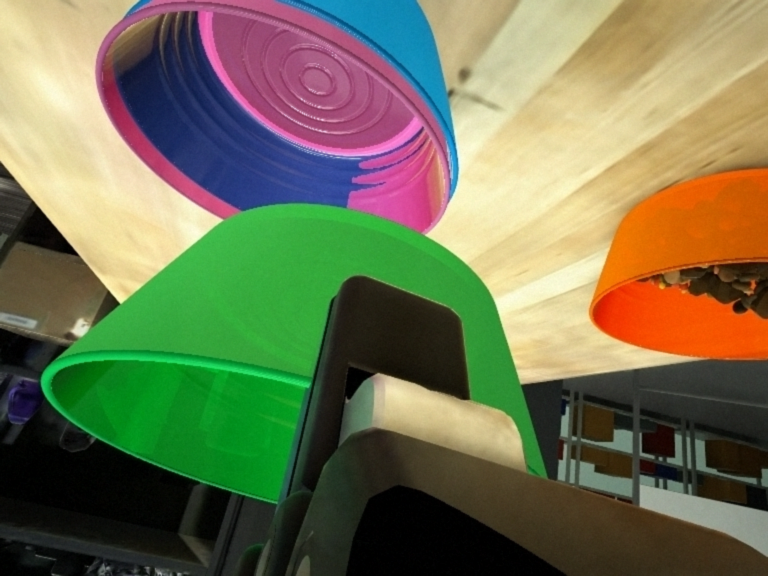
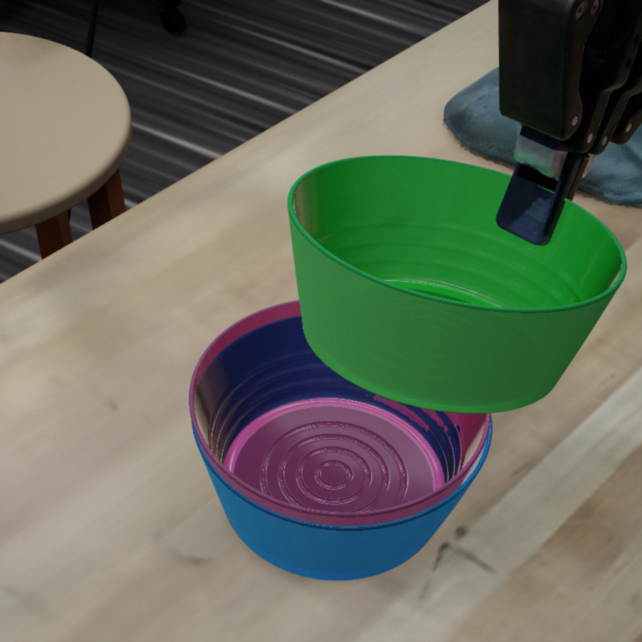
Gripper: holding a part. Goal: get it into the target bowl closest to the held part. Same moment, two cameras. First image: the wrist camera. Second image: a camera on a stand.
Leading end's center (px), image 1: [346, 312]
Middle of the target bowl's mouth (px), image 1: [282, 172]
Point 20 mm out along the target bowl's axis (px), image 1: [265, 220]
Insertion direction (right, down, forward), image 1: [0.21, -0.91, 0.37]
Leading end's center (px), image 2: [430, 346]
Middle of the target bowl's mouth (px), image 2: [339, 397]
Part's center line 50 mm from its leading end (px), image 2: [459, 223]
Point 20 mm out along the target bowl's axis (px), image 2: [342, 360]
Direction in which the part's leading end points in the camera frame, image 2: [-0.17, 0.86, 0.48]
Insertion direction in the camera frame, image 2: [-0.05, 0.74, 0.67]
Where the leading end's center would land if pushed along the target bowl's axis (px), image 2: [417, 431]
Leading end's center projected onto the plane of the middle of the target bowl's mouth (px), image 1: [376, 196]
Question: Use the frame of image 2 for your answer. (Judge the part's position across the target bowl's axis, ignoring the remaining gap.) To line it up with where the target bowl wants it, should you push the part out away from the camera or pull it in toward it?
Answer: Push out
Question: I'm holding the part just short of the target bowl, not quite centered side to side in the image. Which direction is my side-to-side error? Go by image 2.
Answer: Rightward.
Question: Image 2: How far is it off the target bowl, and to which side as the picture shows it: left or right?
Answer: 31.8 mm to the right
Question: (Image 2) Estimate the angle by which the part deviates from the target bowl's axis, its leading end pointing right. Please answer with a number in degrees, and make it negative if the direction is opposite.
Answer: -5
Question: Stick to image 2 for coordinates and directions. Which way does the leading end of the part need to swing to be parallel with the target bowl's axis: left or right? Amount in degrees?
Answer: Right, 5°
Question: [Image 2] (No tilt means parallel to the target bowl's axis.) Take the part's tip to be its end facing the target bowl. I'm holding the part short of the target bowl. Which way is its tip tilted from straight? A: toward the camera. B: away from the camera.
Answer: A
